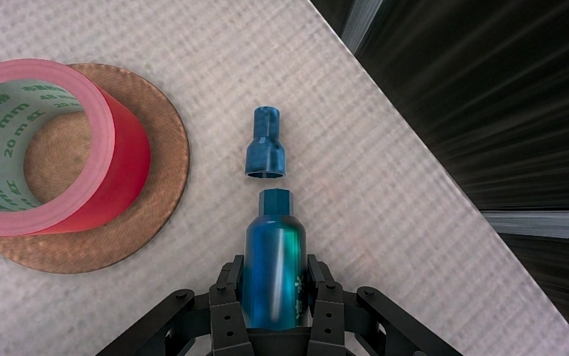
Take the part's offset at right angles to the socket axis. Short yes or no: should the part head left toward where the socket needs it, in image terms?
Yes
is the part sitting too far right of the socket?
yes
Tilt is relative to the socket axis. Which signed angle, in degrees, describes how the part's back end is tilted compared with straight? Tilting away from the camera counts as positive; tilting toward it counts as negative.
-12°
